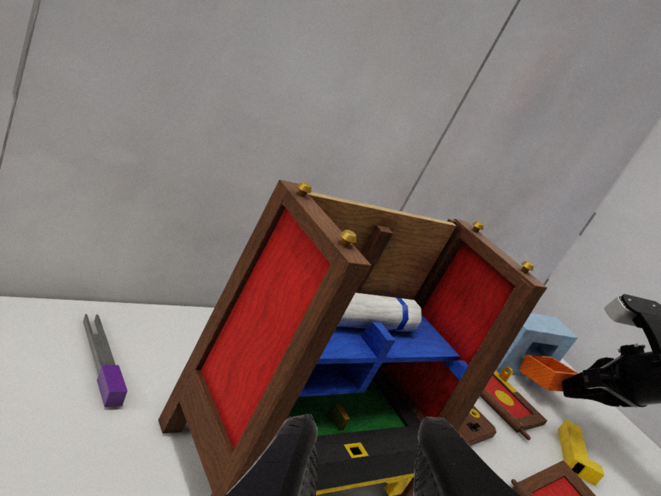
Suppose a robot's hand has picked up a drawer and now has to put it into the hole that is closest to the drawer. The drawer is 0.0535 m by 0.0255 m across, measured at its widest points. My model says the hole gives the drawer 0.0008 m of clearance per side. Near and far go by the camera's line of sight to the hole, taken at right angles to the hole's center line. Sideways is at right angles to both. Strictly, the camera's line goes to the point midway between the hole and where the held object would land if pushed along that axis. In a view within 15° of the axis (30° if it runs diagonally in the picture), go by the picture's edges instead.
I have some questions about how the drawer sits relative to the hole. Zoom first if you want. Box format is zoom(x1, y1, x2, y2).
zoom(500, 320, 600, 420)
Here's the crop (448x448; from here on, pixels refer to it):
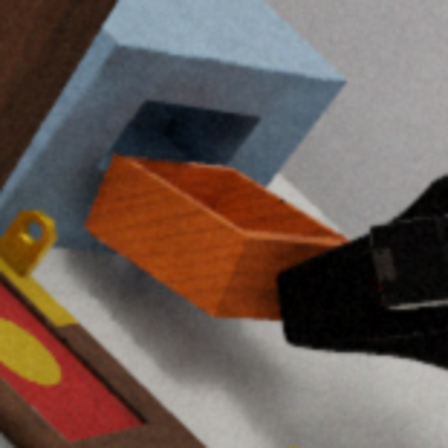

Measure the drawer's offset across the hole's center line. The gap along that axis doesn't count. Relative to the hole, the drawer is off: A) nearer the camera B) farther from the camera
B

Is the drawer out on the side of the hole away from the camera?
Yes

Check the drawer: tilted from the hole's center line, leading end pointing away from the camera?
Yes

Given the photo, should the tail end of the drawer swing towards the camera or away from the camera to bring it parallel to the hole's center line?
Away

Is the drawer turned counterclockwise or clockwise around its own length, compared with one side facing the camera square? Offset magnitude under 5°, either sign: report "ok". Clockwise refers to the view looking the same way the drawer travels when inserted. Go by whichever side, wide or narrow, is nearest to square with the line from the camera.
Counterclockwise

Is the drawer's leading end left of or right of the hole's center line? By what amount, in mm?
16 mm left

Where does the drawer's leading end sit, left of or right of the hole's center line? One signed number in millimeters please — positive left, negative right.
16

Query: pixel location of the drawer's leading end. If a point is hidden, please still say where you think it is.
[155, 195]

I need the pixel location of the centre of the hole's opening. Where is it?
[180, 142]

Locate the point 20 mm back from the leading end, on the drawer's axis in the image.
[205, 228]

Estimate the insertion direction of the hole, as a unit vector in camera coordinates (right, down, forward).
[-0.36, -0.53, 0.77]

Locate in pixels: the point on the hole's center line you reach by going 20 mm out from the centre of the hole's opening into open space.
[223, 188]

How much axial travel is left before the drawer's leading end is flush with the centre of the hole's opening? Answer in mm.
4 mm

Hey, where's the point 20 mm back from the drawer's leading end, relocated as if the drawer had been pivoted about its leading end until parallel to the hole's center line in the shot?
[197, 241]

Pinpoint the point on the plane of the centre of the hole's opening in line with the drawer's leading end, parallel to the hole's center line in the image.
[145, 185]

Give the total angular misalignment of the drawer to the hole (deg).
14
